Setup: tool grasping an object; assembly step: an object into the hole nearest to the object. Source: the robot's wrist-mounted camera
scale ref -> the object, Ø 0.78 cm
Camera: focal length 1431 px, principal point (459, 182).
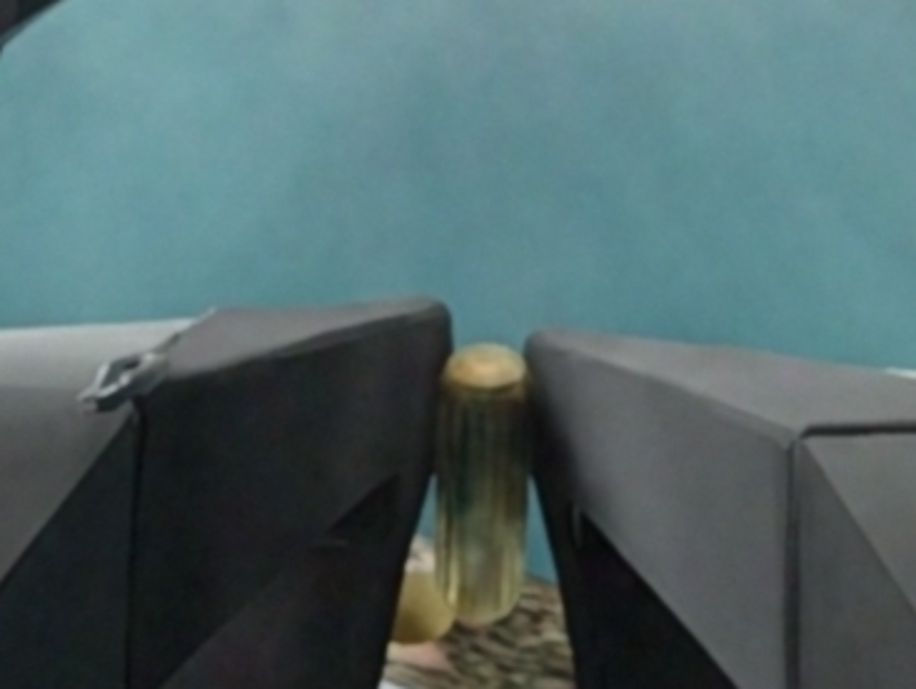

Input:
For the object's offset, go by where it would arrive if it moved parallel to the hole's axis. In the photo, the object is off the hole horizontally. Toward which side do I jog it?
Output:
The left side

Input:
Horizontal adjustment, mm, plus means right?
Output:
-6 mm

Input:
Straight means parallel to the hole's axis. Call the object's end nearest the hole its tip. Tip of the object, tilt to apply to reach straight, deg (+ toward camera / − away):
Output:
-7°

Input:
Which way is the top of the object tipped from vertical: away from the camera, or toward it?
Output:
away
